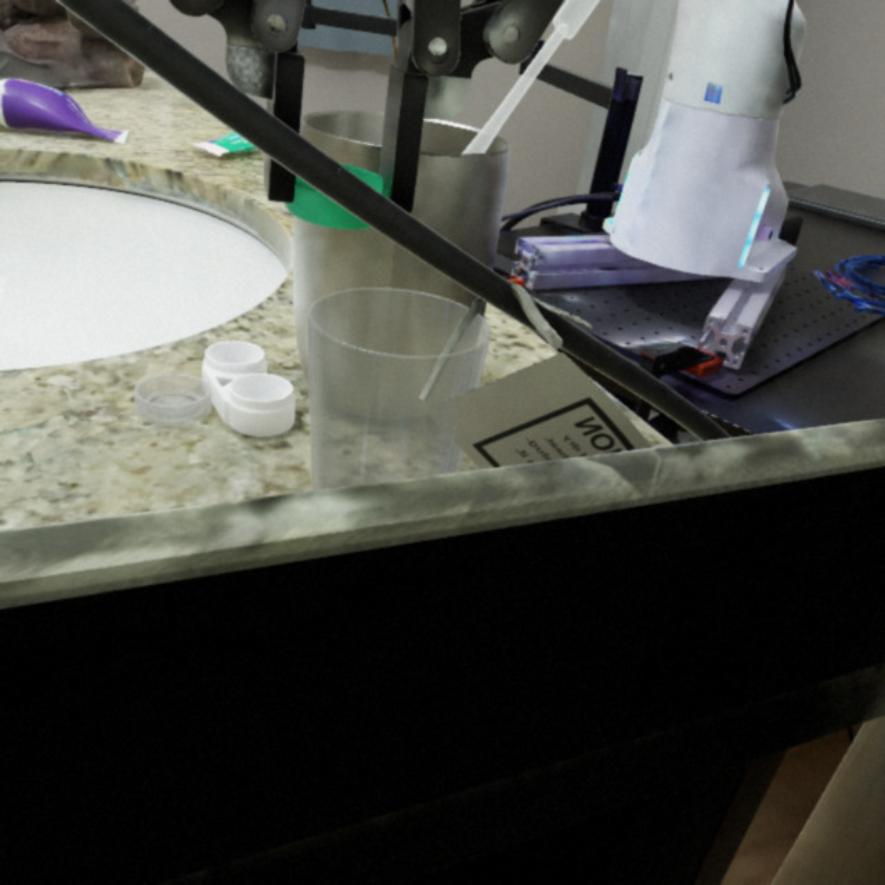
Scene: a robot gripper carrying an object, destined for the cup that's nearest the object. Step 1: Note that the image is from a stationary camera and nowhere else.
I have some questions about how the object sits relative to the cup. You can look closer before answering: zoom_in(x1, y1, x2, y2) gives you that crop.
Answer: zoom_in(50, 30, 580, 560)
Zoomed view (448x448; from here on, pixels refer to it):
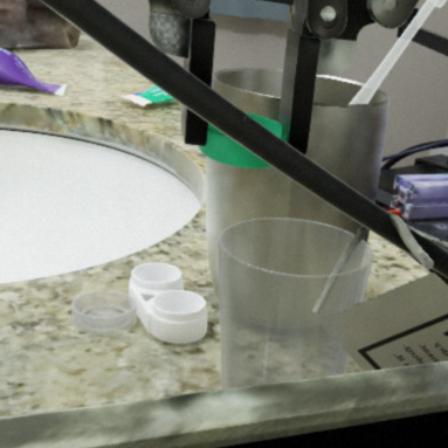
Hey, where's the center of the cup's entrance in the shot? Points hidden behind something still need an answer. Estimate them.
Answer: [296, 244]
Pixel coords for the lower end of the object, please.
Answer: [242, 152]
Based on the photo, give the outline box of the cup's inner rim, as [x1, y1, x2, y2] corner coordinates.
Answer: [222, 218, 368, 274]
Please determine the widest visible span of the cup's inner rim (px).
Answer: 147 px
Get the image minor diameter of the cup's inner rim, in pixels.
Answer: 54 px
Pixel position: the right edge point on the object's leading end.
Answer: [285, 159]
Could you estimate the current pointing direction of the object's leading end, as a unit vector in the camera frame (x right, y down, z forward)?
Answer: [-0.17, 0.81, 0.56]
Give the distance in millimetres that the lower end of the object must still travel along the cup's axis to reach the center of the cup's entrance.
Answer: 23.9 mm
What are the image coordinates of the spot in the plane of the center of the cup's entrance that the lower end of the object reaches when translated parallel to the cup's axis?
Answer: [238, 218]
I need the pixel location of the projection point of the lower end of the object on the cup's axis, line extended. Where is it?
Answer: [303, 175]
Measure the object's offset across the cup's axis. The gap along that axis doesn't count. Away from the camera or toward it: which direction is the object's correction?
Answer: Toward the camera.
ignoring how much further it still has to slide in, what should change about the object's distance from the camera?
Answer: make it closer
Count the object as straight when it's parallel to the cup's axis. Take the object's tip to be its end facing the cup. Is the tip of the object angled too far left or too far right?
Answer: Too far left
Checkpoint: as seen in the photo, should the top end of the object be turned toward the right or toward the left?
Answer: left
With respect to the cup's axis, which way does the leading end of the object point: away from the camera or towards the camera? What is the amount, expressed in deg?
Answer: Away, 5.0 deg
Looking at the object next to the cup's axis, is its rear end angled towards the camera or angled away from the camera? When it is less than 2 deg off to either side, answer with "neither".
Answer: Towards
